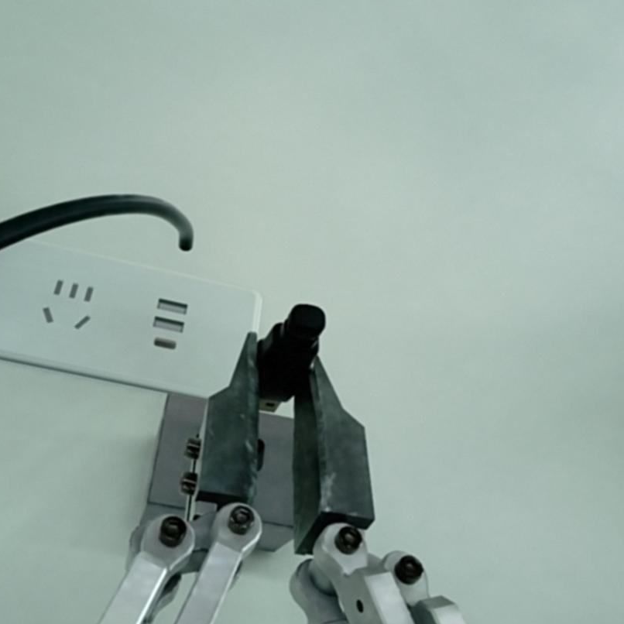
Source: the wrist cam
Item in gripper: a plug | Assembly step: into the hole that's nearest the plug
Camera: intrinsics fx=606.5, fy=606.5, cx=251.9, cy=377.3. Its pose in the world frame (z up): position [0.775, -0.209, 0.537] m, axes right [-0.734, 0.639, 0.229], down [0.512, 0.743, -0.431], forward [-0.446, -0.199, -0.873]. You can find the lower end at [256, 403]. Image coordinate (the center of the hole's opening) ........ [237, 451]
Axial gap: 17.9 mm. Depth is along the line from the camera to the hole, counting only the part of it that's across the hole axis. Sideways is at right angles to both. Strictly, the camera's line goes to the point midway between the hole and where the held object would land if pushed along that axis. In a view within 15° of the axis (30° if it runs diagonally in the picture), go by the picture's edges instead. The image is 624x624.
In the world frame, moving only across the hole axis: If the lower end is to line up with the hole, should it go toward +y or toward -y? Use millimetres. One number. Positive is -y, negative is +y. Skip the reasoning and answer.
-5.8

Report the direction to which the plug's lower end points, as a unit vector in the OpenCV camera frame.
[-0.23, 0.42, 0.88]

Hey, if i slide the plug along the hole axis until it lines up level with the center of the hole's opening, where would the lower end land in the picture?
[244, 424]

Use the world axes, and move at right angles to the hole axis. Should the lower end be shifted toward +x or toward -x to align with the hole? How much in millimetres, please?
+x, 8.2 mm

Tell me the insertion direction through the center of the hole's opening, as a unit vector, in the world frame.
[0.00, 0.00, -1.00]

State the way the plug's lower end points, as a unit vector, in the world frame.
[0.00, 0.00, -1.00]

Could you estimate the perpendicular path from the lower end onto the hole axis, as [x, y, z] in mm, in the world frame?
[8.2, 5.8, 0.0]

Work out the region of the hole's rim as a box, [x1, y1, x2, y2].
[207, 430, 265, 472]

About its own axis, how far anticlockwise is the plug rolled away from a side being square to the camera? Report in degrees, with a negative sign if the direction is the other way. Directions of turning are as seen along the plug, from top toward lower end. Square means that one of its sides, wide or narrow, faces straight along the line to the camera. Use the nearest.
25

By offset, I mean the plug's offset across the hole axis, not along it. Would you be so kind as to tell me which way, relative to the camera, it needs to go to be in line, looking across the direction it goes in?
Toward the camera

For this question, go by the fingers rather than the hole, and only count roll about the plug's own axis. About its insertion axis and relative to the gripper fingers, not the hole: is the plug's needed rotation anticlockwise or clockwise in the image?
clockwise
